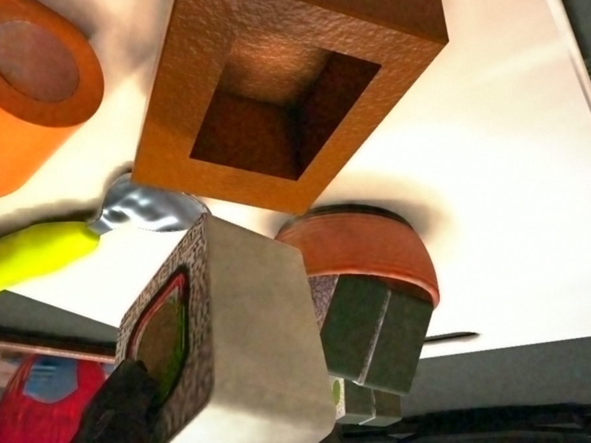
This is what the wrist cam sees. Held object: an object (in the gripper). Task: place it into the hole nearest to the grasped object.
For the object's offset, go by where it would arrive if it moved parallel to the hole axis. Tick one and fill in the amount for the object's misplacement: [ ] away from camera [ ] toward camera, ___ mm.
Away from camera, 17.3 mm
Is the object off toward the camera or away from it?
away
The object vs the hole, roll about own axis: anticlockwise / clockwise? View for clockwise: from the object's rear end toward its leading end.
Clockwise
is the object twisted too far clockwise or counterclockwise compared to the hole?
clockwise
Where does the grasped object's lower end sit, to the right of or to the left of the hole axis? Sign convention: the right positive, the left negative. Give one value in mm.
-11.5
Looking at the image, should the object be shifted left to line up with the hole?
No
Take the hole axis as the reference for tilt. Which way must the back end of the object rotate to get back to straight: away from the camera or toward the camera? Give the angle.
Away from the camera, 19°
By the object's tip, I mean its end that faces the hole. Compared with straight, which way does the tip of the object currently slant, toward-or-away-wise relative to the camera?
Away from the camera
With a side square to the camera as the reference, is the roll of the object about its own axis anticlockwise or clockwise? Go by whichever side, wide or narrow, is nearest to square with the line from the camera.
Clockwise
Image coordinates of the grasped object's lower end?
(206, 283)
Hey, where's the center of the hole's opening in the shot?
(274, 117)
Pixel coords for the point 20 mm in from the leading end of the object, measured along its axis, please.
(209, 370)
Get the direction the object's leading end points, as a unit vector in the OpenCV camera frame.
[-0.12, -0.64, 0.76]
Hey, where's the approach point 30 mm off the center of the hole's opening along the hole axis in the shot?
(268, 249)
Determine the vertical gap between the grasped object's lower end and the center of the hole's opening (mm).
30.4
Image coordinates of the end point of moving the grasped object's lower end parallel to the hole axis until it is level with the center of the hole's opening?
(218, 159)
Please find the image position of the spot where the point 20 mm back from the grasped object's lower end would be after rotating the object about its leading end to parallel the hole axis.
(195, 385)
